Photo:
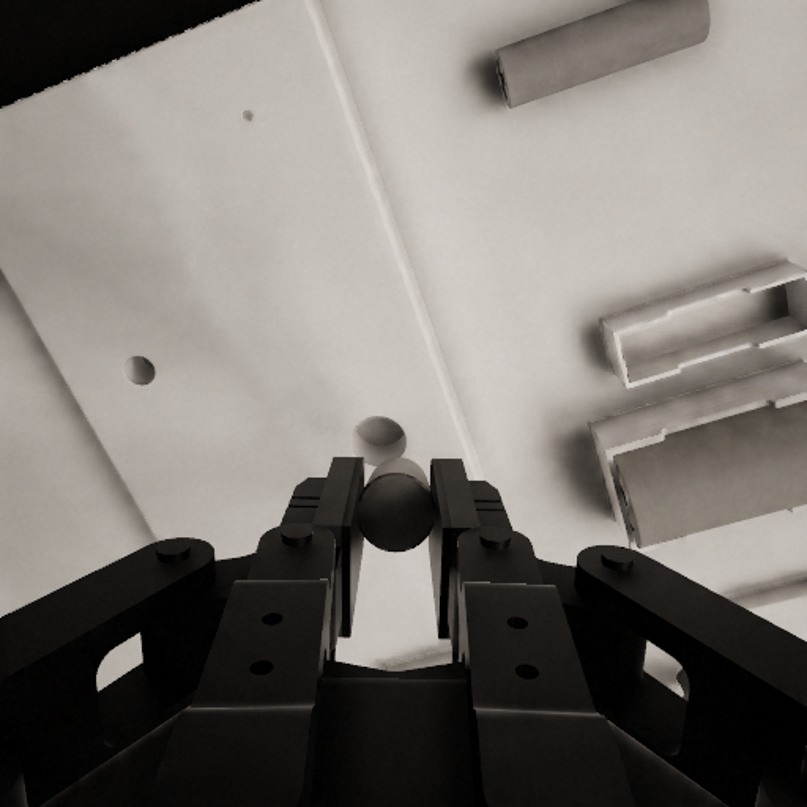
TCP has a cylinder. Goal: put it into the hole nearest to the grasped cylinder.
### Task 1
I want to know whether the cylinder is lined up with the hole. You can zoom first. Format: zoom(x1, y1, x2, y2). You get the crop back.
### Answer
zoom(210, 380, 570, 740)
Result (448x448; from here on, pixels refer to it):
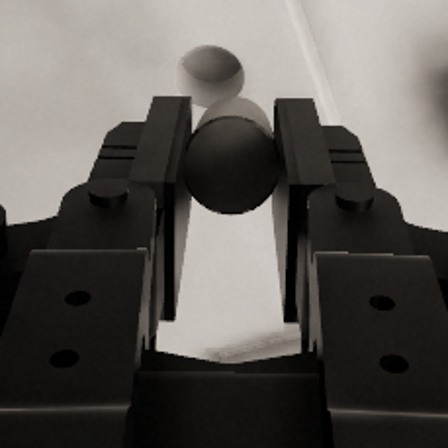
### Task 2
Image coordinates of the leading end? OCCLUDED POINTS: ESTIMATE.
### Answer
[234, 133]
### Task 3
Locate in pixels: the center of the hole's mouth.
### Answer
[209, 77]
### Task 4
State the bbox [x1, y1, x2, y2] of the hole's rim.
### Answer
[174, 46, 243, 107]
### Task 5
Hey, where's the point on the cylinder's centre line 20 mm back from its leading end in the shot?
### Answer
[233, 144]
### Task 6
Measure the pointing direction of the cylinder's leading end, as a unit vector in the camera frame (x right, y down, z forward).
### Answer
[0.00, 0.01, 1.00]
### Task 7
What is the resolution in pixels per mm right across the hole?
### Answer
4.1
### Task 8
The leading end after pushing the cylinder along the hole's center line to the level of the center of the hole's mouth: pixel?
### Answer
[237, 79]
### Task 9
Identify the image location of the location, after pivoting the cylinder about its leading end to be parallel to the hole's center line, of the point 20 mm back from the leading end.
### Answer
[231, 185]
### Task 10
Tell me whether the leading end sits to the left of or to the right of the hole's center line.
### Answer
Right
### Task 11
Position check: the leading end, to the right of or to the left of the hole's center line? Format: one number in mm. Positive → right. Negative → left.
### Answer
6.9
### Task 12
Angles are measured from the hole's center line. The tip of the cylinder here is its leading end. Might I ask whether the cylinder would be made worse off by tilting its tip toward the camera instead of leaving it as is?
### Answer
No
